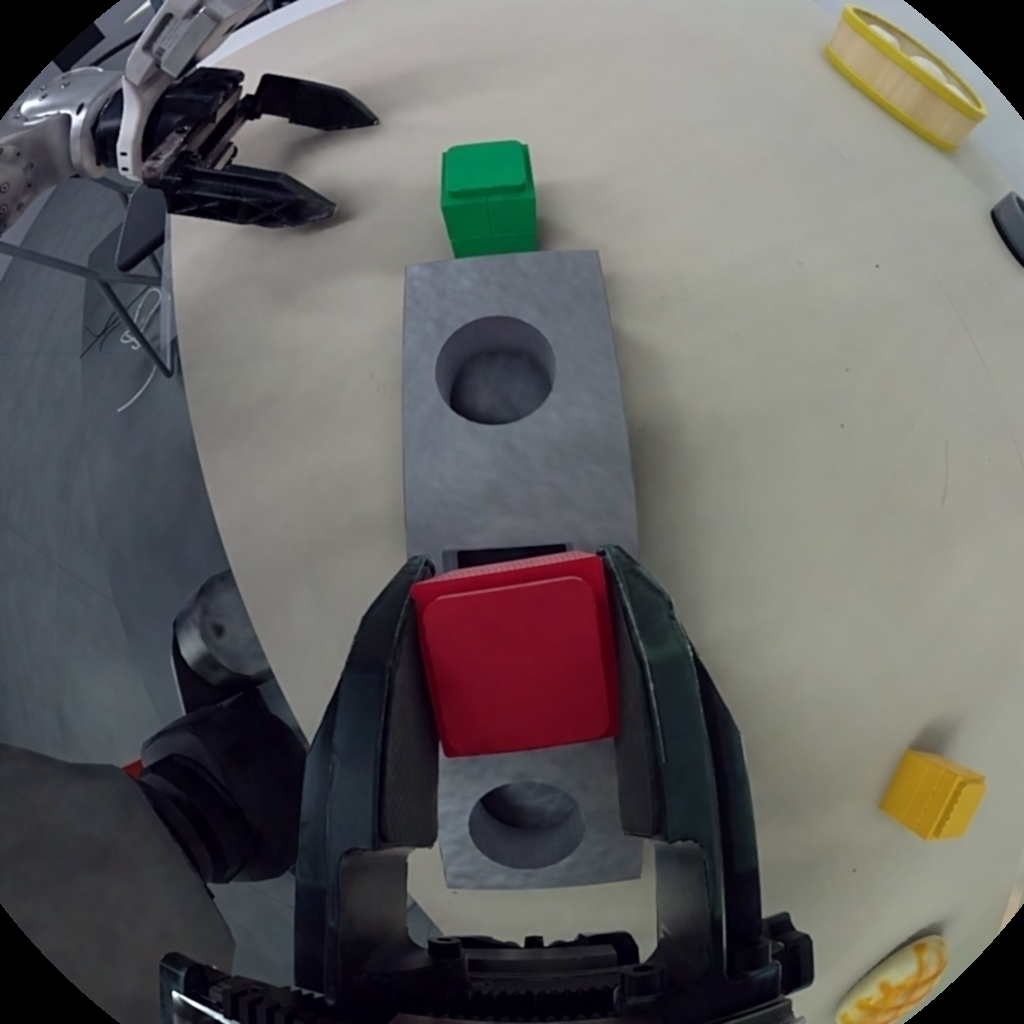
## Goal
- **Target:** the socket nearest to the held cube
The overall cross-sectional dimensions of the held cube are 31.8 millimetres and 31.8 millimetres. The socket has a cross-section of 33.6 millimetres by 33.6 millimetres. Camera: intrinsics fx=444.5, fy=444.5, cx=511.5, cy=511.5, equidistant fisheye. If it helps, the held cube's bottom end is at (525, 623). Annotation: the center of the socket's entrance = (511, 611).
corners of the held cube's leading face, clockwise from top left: (452, 570), (579, 550), (597, 673), (473, 691)
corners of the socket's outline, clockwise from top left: (441, 549), (572, 541), (580, 670), (451, 677)
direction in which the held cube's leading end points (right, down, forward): [0.06, 0.07, 1.00]
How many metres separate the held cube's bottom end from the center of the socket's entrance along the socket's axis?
Unclear when looking along the axis: about 0.0000 to 0.0130 m. A side view would settle it.
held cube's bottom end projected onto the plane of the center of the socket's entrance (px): (525, 622)
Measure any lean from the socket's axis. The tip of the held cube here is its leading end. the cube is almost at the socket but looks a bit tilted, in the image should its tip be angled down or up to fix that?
its tip should be angled down.
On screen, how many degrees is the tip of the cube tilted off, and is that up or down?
2°, up
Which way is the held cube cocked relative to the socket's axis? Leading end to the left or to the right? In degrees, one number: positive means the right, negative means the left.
1
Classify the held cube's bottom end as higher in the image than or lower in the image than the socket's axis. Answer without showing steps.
lower
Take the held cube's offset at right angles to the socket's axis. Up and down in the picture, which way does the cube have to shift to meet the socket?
Up
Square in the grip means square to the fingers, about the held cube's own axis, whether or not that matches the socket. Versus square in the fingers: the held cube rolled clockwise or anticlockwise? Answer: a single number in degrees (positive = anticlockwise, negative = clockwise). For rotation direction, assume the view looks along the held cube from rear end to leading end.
6
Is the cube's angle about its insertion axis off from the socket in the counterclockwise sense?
Yes.
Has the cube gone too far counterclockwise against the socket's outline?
Yes
